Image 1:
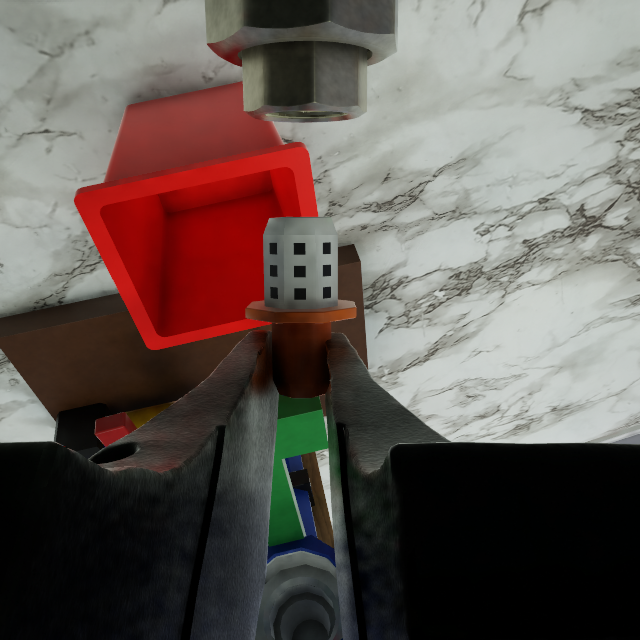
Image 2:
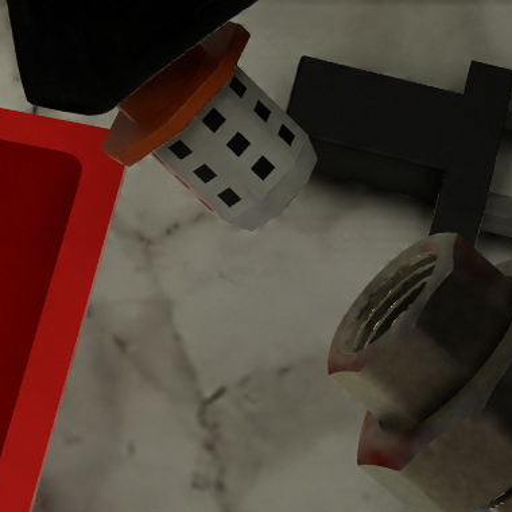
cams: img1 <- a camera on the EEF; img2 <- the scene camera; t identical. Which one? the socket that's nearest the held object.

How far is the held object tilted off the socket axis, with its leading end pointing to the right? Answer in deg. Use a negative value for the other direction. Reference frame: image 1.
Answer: 0
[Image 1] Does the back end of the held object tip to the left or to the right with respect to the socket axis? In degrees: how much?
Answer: 0°
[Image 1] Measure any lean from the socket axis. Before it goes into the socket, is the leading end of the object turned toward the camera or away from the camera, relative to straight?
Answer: away
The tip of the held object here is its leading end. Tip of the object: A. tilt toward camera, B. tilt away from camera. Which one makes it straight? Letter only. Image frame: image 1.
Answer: A
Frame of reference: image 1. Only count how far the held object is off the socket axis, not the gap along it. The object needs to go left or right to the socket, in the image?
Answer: Right
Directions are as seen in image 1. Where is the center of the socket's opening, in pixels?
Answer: (306, 116)
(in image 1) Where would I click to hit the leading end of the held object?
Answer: (300, 217)
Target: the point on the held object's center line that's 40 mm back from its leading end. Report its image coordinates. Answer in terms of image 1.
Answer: (302, 384)
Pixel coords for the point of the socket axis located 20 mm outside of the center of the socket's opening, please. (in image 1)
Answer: (307, 206)
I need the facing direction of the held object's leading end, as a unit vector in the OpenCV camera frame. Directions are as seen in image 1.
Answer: [-0.01, -0.99, -0.15]
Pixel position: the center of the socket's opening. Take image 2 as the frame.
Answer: (387, 299)
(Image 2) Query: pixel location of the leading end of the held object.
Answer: (279, 193)
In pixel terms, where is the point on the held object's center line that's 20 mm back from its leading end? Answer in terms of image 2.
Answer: (183, 100)
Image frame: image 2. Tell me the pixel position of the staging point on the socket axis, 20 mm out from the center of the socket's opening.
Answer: (287, 211)
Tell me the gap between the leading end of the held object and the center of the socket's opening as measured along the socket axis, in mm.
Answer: 22.3 mm
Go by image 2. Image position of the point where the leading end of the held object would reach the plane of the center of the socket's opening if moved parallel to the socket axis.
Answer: (391, 291)
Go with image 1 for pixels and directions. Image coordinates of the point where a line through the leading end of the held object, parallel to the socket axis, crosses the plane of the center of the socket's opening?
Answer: (298, 116)
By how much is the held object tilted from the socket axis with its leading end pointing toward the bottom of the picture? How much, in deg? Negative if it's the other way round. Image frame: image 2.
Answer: +3
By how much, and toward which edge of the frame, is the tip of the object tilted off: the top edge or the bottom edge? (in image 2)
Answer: 3° toward the bottom edge
